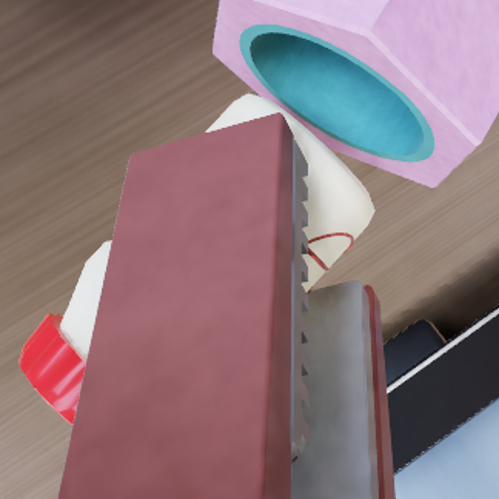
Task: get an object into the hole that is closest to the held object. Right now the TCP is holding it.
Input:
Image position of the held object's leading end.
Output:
(316,148)

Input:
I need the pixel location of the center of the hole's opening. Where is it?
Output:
(336,97)

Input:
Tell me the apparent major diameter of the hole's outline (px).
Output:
200

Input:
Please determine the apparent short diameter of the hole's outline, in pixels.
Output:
72

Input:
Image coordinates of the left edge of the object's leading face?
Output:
(251,88)

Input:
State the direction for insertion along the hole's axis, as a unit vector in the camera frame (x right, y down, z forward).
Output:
[0.48, -0.84, 0.26]

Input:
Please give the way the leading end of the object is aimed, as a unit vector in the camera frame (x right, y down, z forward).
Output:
[0.67, -0.74, 0.07]

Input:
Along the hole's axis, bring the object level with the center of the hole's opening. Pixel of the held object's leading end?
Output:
(334,117)

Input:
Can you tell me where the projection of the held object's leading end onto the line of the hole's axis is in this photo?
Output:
(316,129)

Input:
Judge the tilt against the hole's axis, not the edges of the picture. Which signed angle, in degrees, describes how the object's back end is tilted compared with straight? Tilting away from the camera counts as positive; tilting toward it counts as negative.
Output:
+12.3°

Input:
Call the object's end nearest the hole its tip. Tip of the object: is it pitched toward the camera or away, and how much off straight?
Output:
Toward, 12.3°

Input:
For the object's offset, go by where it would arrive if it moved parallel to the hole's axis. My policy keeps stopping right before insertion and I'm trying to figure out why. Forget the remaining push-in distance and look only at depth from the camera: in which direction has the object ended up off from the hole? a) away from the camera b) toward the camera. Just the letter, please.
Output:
a

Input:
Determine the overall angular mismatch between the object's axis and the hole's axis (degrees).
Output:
16.6

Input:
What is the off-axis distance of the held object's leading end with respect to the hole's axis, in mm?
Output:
6.5
